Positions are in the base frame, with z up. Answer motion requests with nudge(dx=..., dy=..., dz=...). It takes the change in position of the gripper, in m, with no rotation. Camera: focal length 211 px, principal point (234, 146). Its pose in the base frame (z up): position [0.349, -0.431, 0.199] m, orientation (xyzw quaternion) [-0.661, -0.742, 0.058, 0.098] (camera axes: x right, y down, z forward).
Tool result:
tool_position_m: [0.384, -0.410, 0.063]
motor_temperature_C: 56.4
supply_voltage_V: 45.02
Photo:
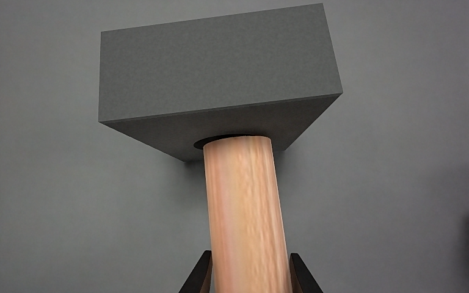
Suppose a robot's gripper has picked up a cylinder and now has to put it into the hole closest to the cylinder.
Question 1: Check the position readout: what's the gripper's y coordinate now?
-0.410 m
